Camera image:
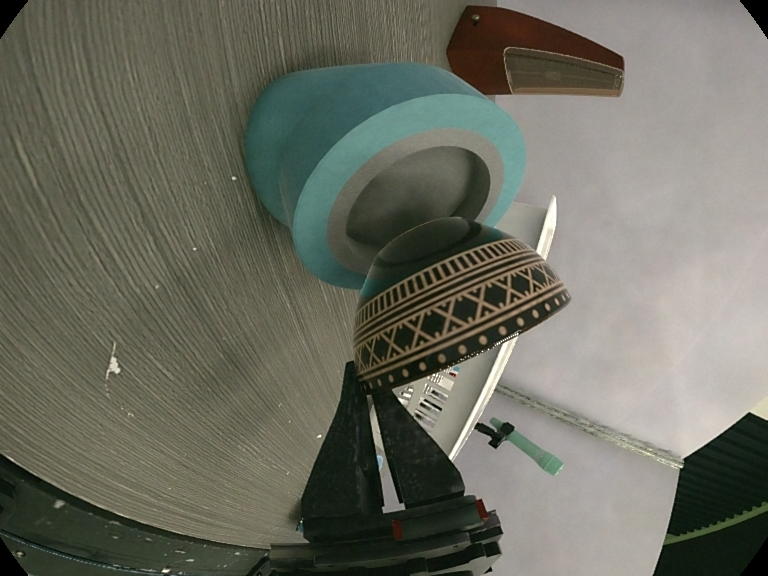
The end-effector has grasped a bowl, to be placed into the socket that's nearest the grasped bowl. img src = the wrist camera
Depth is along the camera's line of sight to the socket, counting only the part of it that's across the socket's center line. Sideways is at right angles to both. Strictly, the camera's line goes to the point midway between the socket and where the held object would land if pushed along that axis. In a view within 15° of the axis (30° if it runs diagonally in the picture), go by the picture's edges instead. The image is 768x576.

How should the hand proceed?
Swing the bowl's rear end 5° right and 14° to the near side, pivoting on its leading end. Shift the bowl 9.4 mm right and 10.0 mm to the near side. Then push it straight in.
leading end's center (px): (420, 243)
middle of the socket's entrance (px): (423, 213)
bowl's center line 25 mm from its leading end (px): (440, 285)
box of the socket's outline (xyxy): [345, 146, 490, 265]
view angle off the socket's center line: 54°
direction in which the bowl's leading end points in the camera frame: [-0.38, -0.90, 0.23]
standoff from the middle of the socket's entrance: 8.2 mm
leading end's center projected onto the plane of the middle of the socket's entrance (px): (413, 232)
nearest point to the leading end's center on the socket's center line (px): (430, 224)
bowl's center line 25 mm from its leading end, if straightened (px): (442, 280)
